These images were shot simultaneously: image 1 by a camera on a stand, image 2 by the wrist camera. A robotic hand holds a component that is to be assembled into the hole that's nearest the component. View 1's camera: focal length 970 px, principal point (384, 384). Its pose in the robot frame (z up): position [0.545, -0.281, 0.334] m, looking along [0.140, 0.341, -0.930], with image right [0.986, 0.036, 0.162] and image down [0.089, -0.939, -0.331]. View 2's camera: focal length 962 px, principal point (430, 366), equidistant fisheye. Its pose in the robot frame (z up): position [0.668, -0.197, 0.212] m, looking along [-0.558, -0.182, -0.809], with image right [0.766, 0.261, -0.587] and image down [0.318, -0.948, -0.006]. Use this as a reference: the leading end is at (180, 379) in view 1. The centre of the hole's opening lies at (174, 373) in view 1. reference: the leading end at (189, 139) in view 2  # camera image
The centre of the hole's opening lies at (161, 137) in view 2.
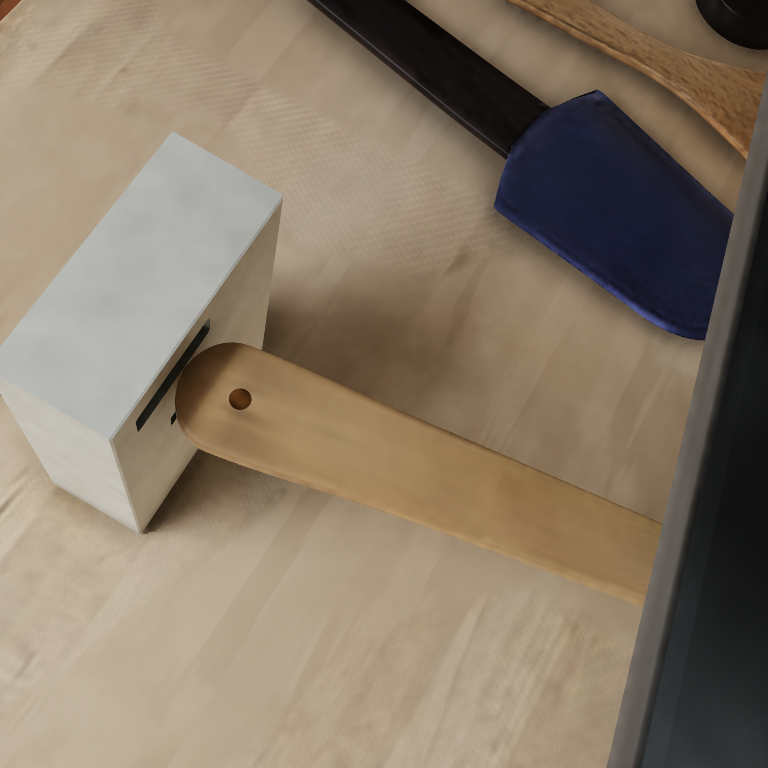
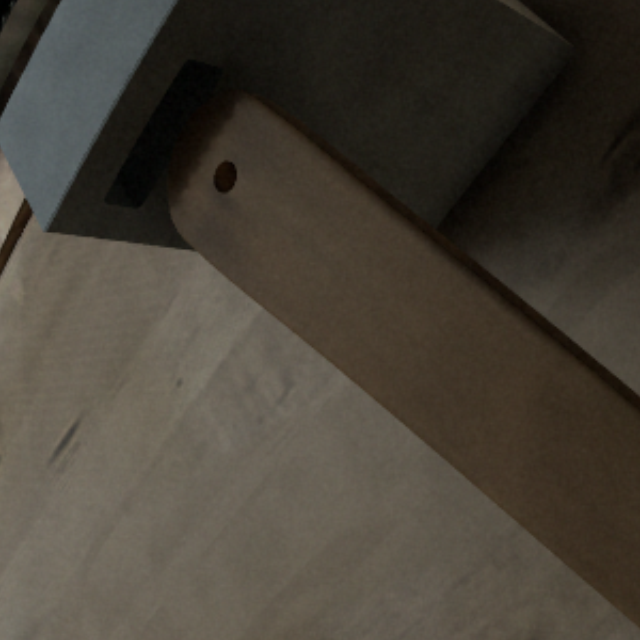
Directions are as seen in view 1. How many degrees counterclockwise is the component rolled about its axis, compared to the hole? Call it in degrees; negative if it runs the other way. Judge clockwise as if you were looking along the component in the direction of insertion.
1

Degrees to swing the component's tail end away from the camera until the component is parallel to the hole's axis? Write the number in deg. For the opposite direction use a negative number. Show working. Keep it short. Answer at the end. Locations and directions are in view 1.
If it were straight, the component would be seen about 78° from end-on
It's seen about 83° from end-on
Its tail end leans 83 - 78 = 5° farther from the camera, so its leading end points closer to the camera
Final answer: -5

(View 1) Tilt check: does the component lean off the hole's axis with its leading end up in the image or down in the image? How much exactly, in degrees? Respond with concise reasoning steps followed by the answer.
Leading end at (180, 379)
50 mm back along its center line: (367, 453)
If it were straight, that would be at (355, 481)
The difference has a component of 30.4 px up in the image
At about 4.04 px/mm, that's 30.4 / 4.04 = 7.5 mm
Its tail end leans asin(7.5 / 50) = 9° that way, so its leading end points down in the image
Final answer: Down, 9°

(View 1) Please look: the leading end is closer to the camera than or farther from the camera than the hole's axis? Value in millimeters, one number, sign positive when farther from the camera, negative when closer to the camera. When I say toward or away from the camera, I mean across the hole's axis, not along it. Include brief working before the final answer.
View 1: leading end at (180, 379), hole at (174, 373)
View 2: leading end at (189, 139), hole at (161, 137)
Let g be the gap along the axis, d the offset away from view 1's camera, and s the offset downward in view 1
s ≈ 0.4 mm
In view 1 it looks 2.0 mm out along the axis: 0.98 g + 0.22 d = 2.0
In view 2 it looks 3.8 mm across the axis (right is positive): 0.75 d - 0.66 s = 3.8
Solving: g = 0.8 mm, d = 5.4 mm
Final answer: 5.4

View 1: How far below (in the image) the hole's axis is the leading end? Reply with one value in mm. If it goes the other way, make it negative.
0.4
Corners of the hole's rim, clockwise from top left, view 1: (210, 315), (209, 330), (137, 433), (135, 421)
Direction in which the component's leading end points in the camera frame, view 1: [-0.92, -0.37, -0.07]
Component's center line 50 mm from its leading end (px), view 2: (367, 287)
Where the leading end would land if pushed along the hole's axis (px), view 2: (187, 137)
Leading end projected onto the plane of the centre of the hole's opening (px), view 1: (177, 377)
